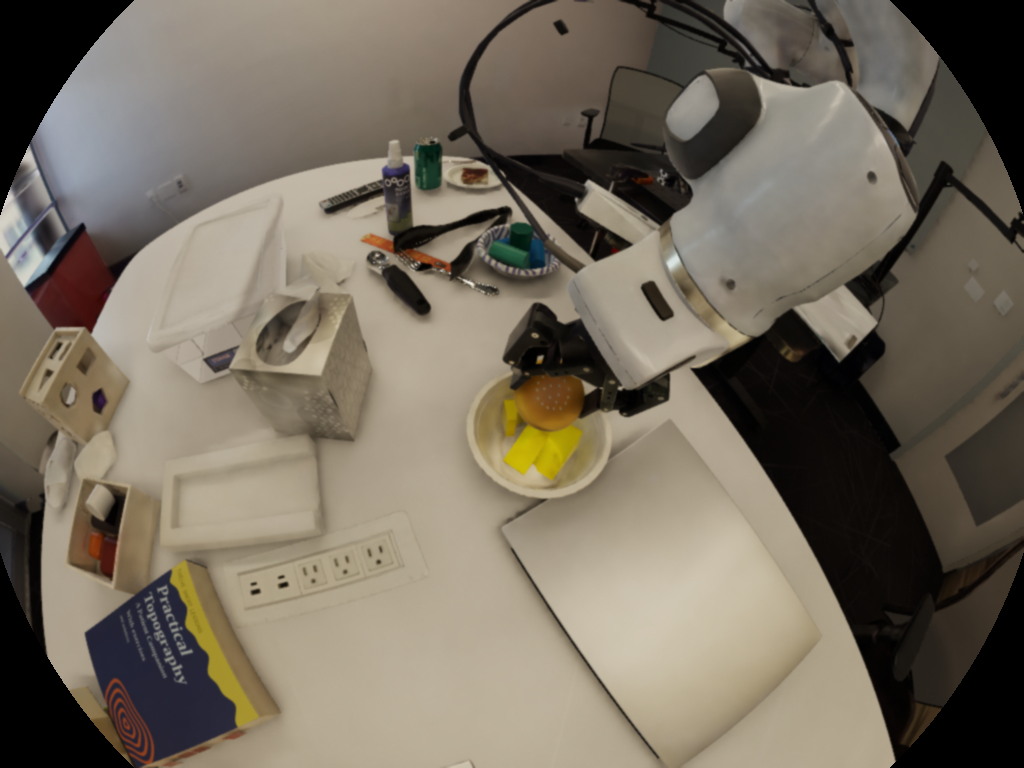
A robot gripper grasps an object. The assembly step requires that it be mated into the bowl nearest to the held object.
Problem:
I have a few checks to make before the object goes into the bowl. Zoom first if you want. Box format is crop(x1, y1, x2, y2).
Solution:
crop(410, 300, 690, 580)
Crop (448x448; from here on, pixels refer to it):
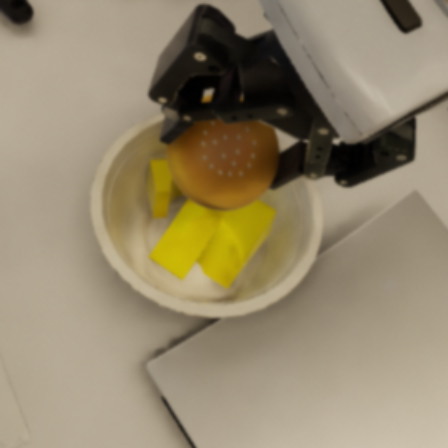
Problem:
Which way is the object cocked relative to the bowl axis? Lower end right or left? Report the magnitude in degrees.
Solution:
left, 15°
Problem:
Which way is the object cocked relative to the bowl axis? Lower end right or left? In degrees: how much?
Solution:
left, 15°
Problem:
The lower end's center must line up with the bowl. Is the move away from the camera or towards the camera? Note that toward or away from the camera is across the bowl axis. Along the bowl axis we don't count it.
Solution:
towards
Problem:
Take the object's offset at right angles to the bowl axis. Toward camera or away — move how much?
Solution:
21 mm toward the camera.
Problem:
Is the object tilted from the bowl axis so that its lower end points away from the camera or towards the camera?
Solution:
away
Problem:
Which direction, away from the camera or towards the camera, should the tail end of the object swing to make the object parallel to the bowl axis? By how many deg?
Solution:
away, 22°
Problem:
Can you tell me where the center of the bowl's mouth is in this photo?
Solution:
(209, 202)
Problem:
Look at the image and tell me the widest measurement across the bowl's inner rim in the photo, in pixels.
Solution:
213 px
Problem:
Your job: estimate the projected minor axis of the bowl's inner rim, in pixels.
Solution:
183 px
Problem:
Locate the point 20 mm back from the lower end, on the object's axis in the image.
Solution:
(232, 148)
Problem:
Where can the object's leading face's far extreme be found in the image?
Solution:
(245, 102)
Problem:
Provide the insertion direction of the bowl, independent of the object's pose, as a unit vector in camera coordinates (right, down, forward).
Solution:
[-0.11, 0.57, 0.81]
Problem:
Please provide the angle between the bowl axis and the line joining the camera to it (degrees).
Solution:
31°
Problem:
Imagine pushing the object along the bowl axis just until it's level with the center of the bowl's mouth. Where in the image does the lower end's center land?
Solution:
(214, 174)
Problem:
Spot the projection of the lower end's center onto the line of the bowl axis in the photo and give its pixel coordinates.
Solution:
(217, 180)
